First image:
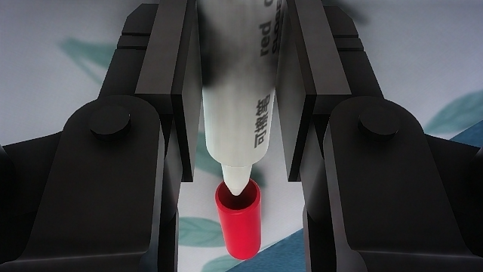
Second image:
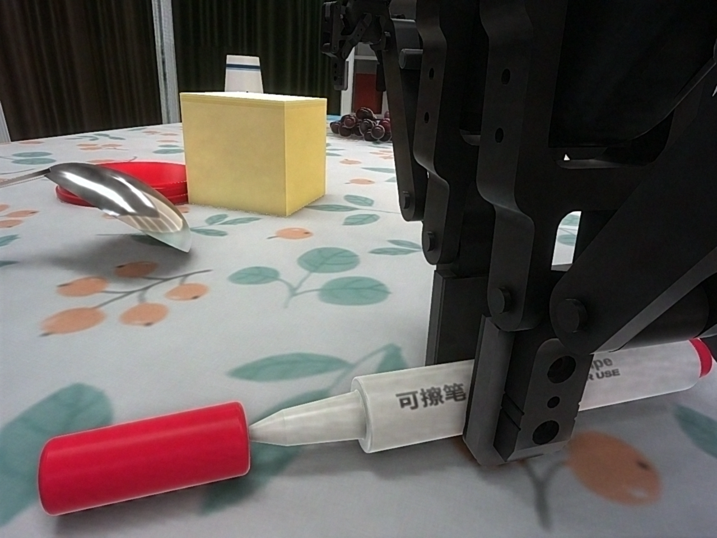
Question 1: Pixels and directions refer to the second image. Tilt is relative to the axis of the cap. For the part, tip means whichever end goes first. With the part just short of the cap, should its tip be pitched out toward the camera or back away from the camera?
Out toward the camera
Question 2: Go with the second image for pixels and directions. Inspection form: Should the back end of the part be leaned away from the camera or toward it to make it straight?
The back end should be leaned 5° away from the camera.
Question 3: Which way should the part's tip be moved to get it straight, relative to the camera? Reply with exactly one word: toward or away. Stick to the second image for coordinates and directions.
toward
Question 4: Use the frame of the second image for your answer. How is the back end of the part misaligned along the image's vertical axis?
Tilted down
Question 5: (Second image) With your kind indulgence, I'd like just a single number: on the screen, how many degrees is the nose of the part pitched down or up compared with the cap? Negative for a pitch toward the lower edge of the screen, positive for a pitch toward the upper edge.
+2°
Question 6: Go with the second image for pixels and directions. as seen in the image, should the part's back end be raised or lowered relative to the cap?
it should be raised.
